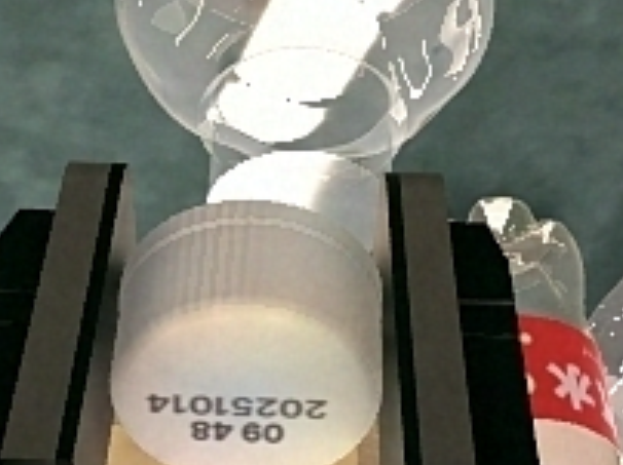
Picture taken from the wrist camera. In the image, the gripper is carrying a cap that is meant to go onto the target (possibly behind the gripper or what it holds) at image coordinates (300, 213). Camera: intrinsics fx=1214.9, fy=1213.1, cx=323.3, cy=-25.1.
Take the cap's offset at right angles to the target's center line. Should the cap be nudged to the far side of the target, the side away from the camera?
Yes
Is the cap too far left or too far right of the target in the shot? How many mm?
Left, 5.5 mm
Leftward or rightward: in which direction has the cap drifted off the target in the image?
Leftward
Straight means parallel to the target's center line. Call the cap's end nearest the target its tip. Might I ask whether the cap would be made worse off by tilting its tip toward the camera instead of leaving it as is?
No
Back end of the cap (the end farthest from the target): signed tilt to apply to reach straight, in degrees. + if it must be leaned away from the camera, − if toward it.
9°
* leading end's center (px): (252, 297)
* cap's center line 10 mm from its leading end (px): (248, 365)
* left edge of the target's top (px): (205, 210)
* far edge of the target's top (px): (296, 271)
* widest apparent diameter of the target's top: 188 px
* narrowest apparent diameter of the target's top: 120 px
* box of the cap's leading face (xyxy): [121, 197, 383, 387]
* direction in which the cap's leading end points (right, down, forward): [-0.01, -0.51, 0.86]
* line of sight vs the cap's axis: 46 deg
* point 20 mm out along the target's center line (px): (296, 345)
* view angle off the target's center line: 51 deg
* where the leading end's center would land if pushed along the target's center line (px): (259, 171)
